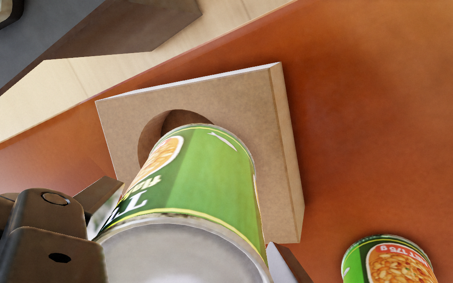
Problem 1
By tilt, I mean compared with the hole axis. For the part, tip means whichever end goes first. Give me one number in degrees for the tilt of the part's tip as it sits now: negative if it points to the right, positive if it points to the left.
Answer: +15°

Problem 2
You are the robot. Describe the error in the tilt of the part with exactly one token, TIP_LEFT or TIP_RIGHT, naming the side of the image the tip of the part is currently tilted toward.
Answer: TIP_LEFT

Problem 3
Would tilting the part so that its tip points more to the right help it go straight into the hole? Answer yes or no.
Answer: yes

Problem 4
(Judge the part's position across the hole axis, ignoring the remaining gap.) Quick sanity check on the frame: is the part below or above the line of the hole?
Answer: Below

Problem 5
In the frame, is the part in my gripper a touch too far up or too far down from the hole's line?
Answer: down

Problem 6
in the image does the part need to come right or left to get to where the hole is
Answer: left
